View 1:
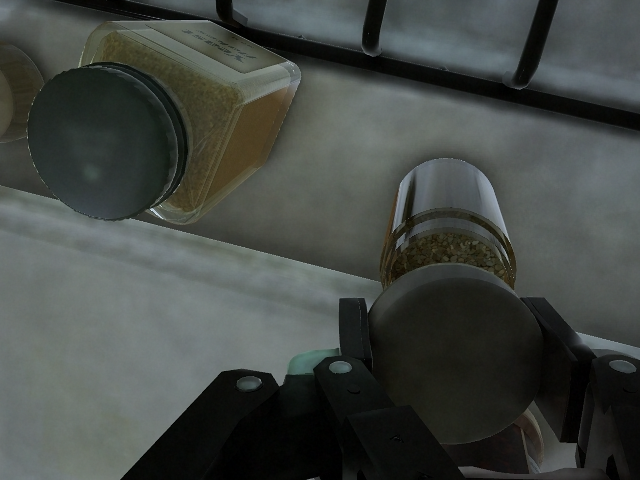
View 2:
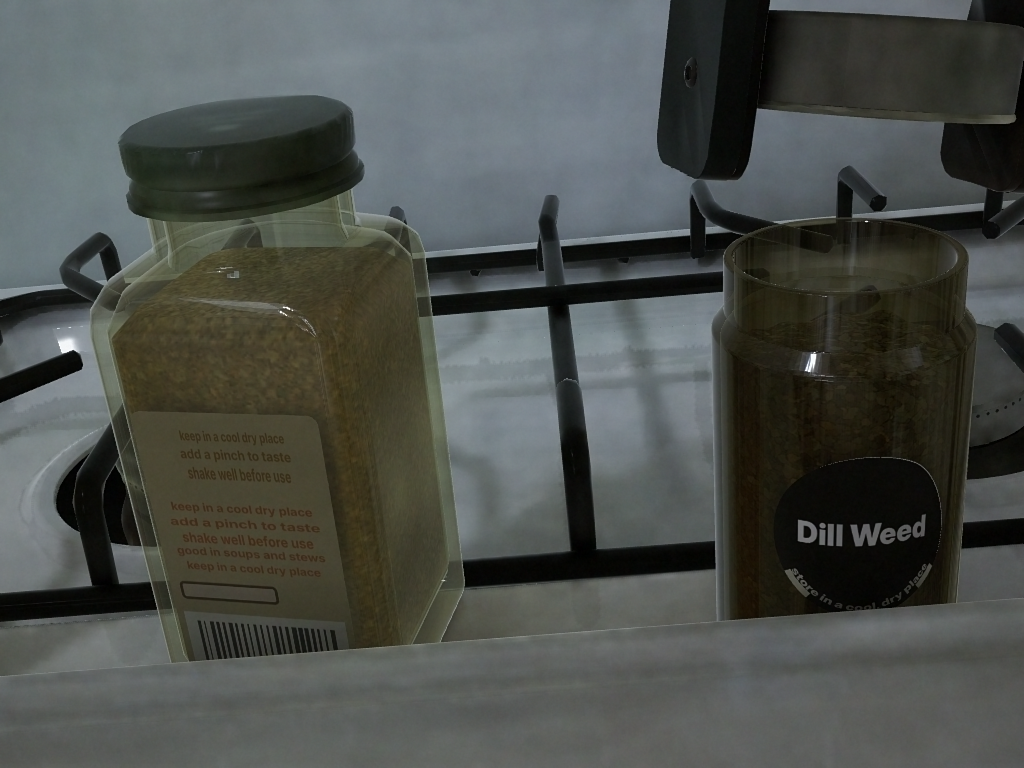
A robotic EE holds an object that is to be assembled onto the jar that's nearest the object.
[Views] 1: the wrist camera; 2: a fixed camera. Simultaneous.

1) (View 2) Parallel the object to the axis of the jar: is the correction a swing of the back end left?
Yes
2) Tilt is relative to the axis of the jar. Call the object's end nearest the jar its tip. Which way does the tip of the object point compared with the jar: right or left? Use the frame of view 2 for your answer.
Left
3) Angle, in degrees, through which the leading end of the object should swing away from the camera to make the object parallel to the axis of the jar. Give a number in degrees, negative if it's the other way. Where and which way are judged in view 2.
11
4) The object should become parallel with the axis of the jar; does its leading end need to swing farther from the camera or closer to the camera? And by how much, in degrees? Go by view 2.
Farther, 11°
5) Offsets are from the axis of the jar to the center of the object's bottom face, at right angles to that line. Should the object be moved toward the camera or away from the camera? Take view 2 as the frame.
away from the camera
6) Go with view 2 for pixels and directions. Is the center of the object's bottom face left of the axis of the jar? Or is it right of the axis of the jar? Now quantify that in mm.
Right, 1.7 mm
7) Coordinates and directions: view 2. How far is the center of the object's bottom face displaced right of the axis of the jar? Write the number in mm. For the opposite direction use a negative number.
1.7
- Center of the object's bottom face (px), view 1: [445, 343]
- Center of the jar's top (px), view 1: [447, 288]
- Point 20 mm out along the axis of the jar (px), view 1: [448, 319]
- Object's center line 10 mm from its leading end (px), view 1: [452, 359]
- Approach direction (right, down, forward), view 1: [0.18, -0.35, 0.92]
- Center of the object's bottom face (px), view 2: [857, 111]
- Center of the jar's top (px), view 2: [842, 252]
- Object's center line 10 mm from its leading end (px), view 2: [866, 43]
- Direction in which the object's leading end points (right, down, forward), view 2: [-0.06, 0.96, 0.27]
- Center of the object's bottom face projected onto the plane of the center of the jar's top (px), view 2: [853, 262]
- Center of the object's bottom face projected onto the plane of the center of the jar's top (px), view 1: [444, 302]
